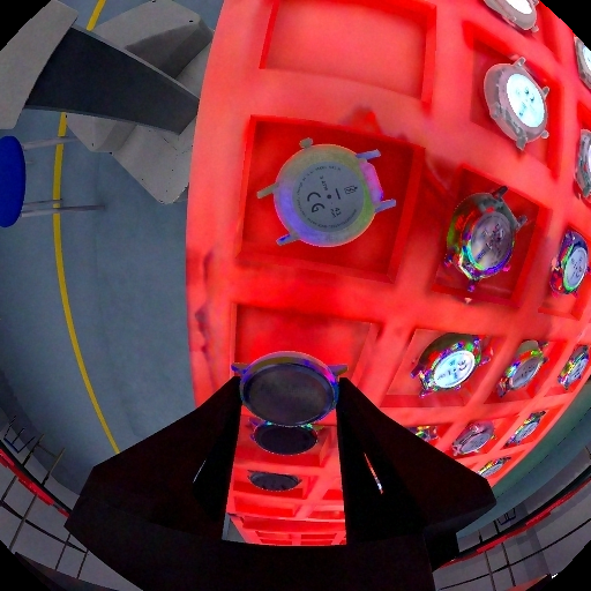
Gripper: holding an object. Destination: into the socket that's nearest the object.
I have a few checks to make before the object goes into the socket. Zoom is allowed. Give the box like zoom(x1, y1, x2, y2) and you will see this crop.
zoom(170, 200, 470, 500)
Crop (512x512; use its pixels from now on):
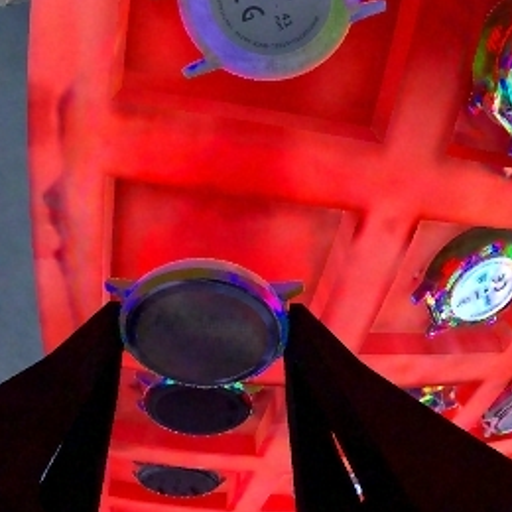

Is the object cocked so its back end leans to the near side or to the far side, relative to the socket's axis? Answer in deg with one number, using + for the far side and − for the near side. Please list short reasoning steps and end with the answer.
If it were straight, the object would be seen about 44° from end-on
It's seen about 43° from end-on
Its back end leans 44 - 43 = 1° to the near side, so its leading end points to the far side
Answer: -1

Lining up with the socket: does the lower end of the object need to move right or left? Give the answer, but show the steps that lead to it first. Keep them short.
Leading end at (204,310), socket at (218,278)
Gap along the axis ≈ 12.5 mm
Pushed straight in, it lands at (207,281)
Its miss has a component of 11.6 px left
Scale that way ≈ 3.48 px/mm
Offset = 11.6 / 3.48 = 3.3 mm
Answer: Right
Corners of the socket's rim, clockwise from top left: (103,174), (361,211), (306,353), (101,327)
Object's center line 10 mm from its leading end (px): (202,337)
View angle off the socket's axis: 40 deg
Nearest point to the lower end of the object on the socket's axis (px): (217,308)
